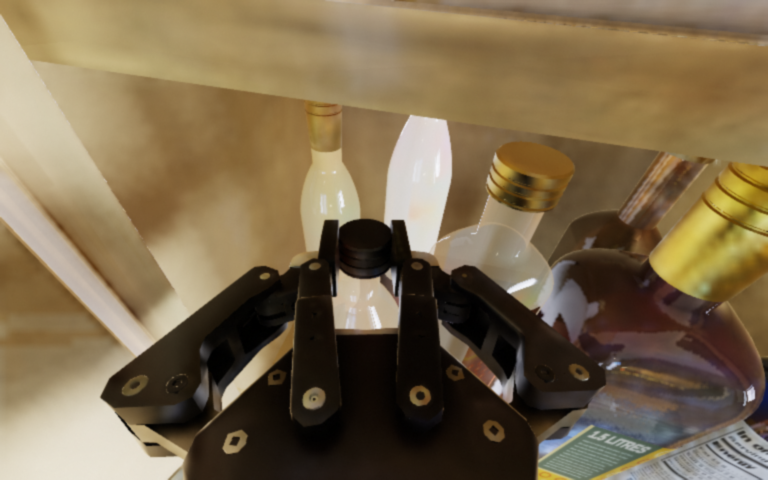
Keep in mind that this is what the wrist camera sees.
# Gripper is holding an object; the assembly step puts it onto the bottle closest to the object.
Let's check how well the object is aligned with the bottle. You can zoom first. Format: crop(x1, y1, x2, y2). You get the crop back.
crop(310, 200, 420, 310)
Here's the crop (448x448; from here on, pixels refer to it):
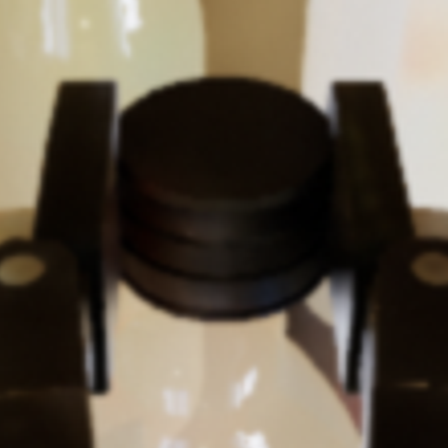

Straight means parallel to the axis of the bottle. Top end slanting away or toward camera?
away

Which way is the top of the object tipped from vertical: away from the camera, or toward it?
away

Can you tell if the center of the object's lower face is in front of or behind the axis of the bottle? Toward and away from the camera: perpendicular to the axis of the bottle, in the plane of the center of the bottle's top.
Behind

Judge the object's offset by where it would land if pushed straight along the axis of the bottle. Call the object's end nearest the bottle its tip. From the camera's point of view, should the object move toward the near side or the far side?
Toward the near side.
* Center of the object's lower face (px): (223, 249)
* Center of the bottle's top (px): (197, 276)
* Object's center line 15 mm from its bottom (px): (224, 158)
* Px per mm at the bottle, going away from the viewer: 5.5
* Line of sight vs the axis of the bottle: 42°
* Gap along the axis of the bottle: 0.4 cm
